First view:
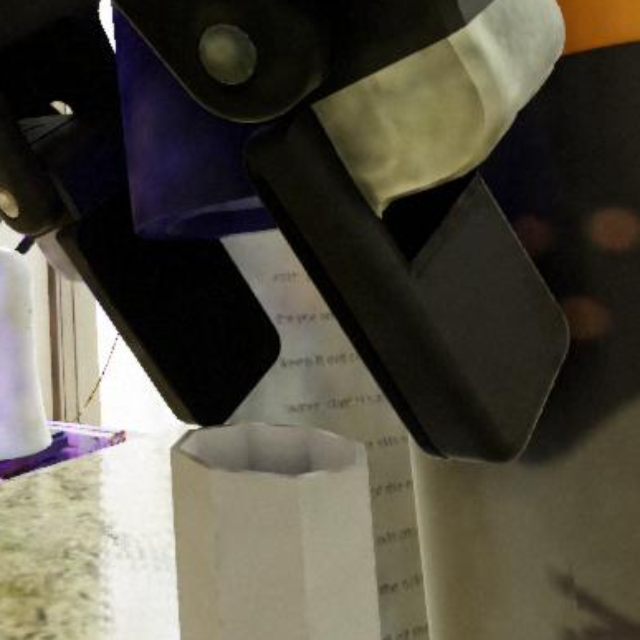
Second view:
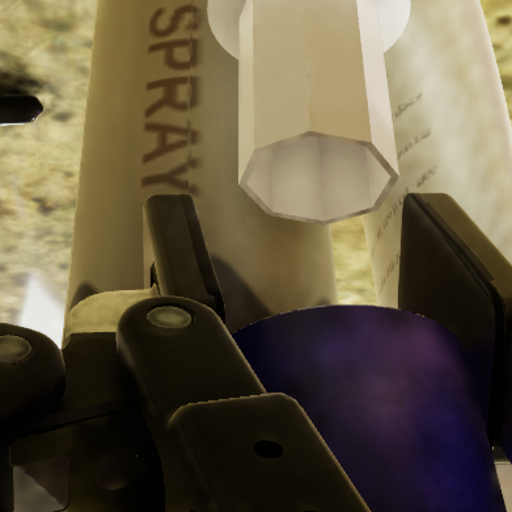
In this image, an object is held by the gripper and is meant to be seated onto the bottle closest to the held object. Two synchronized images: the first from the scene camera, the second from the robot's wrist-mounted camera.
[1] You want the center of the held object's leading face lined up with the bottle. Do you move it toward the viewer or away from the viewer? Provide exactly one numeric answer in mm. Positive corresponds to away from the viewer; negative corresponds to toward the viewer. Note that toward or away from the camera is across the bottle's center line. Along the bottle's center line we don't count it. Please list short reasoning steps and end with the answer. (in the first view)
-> The first view: leading end at (267, 217), bottle at (267, 445)
The second view: leading end at (330, 370), bottle at (317, 180)
Let g be the gap along the axis, d the offset away from the first view's camera, and s the offset to the right in the first view
s ≈ 1.9 mm
In the first view it looks 28.4 mm out along the axis: 0.96 g + 0.27 d = 28.4
In the second view it looks 0.2 mm across the axis (right is positive): 0.55 d - 0.84 s = 0.2
Solving: g = 28.7 mm, d = 3.3 mm
Answer: -3.3
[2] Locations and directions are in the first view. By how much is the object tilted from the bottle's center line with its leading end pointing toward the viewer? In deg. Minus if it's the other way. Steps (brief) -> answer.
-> If it were straight, the object would be seen about 95° from end-on
It's seen about 98° from end-on
Its rear end leans 98 - 95 = 3° away from the viewer, so its leading end points toward the viewer
Answer: +3
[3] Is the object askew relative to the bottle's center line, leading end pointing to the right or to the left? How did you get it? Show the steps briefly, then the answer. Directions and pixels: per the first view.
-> Leading end at (267, 217)
10 mm back along its center line: (256, 145)
If it were straight, that would be at (262, 143)
The difference has a component of 6.8 px to the left
At about 7.89 px/mm, that's 6.8 / 7.89 = 0.9 mm
Its rear end leans asin(0.9 / 10) = 5° that way, so its leading end points to the right
Answer: right
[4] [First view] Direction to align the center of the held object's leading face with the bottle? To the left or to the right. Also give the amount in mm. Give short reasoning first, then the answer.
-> Leading end at (267, 217), bottle at (267, 445)
Gap along the axis ≈ 28.6 mm
Pushed straight on, it lands at (282, 439)
Its miss has a component of 16.1 px to the right
Scale that way ≈ 8.4 px/mm
Offset = 16.1 / 8.4 = 1.9 mm
Answer: left, 1.9 mm
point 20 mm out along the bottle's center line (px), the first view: (256, 284)
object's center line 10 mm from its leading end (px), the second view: (343, 444)
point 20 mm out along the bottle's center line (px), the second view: (324, 298)
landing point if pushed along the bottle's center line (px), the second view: (319, 195)
